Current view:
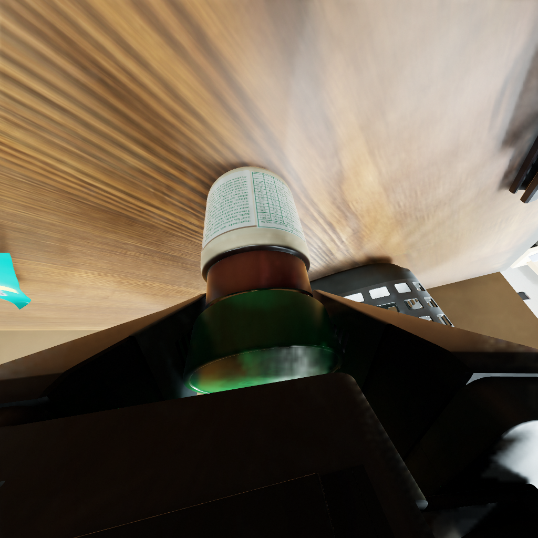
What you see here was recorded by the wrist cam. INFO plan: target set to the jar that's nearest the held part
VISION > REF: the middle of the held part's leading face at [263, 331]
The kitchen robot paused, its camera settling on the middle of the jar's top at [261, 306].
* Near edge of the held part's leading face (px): [259, 290]
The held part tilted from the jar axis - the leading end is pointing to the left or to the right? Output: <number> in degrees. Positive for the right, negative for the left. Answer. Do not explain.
0
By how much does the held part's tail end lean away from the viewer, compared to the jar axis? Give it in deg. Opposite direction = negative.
-19
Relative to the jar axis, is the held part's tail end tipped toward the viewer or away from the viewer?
Toward
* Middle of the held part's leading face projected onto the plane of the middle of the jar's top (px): [260, 305]
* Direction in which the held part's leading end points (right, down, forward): [-0.12, -0.68, 0.72]
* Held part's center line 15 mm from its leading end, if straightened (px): [266, 364]
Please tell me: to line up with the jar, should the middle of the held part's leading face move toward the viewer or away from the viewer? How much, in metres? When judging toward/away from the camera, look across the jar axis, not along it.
Unclear from this view: somewhere between 0.0040 m toward and 0.0060 m away. A closer look or another angle would help.
